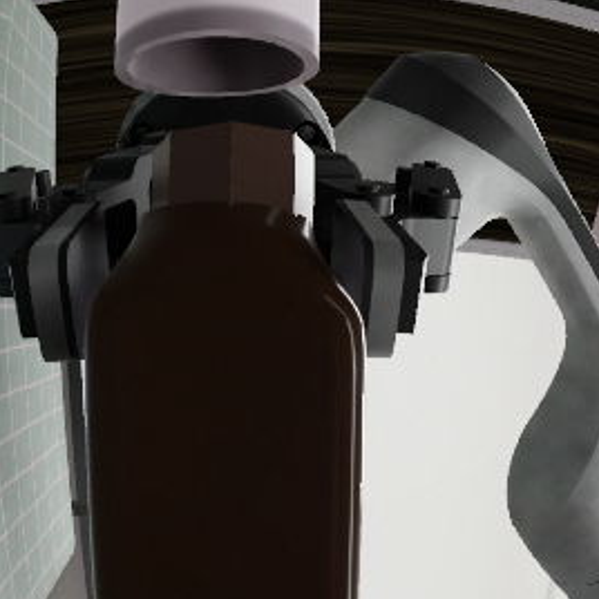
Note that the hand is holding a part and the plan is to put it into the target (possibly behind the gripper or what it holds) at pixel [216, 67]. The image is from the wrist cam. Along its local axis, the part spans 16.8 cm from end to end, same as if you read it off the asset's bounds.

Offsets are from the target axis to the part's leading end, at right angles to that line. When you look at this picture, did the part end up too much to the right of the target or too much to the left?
right
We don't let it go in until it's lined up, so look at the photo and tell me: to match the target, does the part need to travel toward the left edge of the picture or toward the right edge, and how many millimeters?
Toward the left edge, 3.1 mm
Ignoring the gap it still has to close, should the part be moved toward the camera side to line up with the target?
Yes
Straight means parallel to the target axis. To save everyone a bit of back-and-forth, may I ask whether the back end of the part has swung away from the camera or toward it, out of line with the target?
Toward
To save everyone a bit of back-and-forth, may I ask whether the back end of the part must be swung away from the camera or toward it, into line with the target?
Away
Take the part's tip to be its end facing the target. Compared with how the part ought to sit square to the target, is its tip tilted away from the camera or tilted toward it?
Away from the camera
